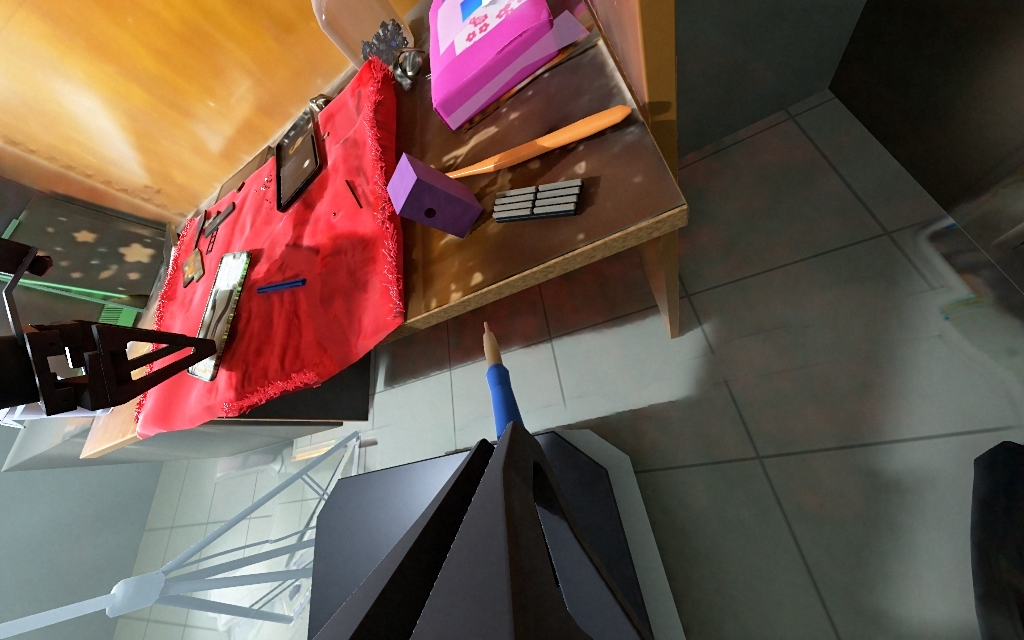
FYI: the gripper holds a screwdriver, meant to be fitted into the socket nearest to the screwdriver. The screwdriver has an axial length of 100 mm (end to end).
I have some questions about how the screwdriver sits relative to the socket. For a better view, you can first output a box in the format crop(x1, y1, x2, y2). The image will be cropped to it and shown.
crop(340, 170, 580, 410)
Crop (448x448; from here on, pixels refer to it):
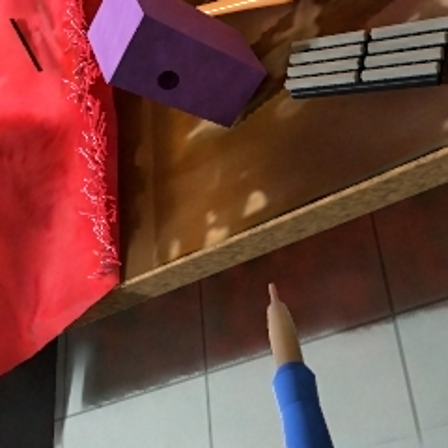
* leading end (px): (271, 285)
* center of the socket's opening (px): (168, 80)
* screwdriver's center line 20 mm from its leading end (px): (285, 345)
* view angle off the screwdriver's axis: 47 degrees
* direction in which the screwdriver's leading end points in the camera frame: [-0.23, -0.71, 0.67]
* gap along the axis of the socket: 93.7 mm
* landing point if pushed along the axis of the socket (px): (167, 79)
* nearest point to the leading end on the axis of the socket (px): (272, 285)
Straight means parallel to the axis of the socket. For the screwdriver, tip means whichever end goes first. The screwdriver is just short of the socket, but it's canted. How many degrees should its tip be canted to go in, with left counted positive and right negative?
+10°
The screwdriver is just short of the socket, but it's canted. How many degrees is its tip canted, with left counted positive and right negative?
-10°
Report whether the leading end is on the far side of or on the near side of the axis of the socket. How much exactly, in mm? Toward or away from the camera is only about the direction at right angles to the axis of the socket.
near side, 0.5 mm
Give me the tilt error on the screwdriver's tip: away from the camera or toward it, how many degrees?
Away from the camera, 11°
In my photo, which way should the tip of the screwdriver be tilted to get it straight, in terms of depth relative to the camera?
Toward the camera
